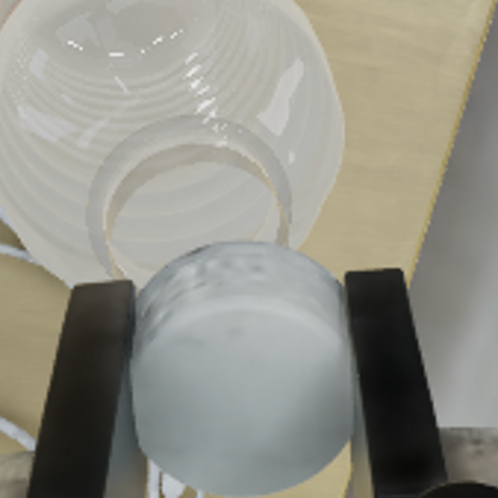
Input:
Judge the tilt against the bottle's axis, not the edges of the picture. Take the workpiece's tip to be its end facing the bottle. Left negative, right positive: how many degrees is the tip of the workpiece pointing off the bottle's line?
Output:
9.1°
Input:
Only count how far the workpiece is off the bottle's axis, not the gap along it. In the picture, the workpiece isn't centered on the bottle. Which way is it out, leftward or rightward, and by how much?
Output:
Rightward, 1.4 mm
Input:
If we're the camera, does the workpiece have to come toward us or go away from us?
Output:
toward us
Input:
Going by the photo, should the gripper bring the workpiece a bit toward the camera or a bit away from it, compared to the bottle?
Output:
A bit toward the camera, 2.2 mm.
